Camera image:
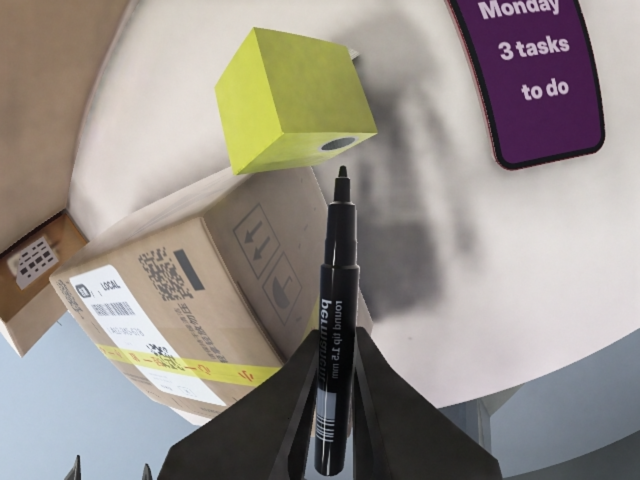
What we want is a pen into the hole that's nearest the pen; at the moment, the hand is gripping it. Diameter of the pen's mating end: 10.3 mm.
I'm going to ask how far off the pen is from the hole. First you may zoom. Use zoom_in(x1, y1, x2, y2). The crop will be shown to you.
zoom_in(270, 130, 420, 280)
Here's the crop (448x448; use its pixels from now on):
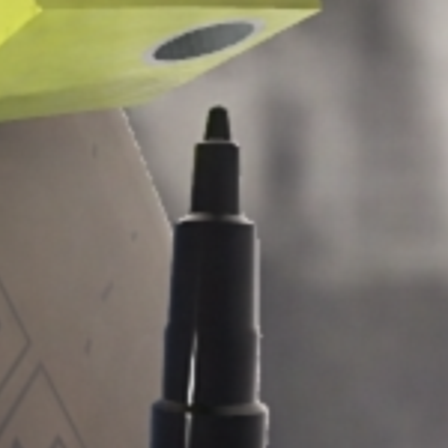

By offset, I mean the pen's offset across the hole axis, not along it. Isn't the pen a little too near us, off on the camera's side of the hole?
No

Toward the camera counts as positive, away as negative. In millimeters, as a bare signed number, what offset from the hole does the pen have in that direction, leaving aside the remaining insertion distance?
-4.0

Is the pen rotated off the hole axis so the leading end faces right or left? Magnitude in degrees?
Right, 17°
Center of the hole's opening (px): (204, 42)
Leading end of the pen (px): (218, 101)
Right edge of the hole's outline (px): (254, 27)
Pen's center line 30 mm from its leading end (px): (211, 349)
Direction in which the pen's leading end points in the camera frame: [0.03, -1.00, -0.05]
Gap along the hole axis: 6.7 mm
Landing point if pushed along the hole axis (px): (203, 51)
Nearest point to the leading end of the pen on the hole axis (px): (220, 94)
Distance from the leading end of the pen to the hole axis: 4.0 mm
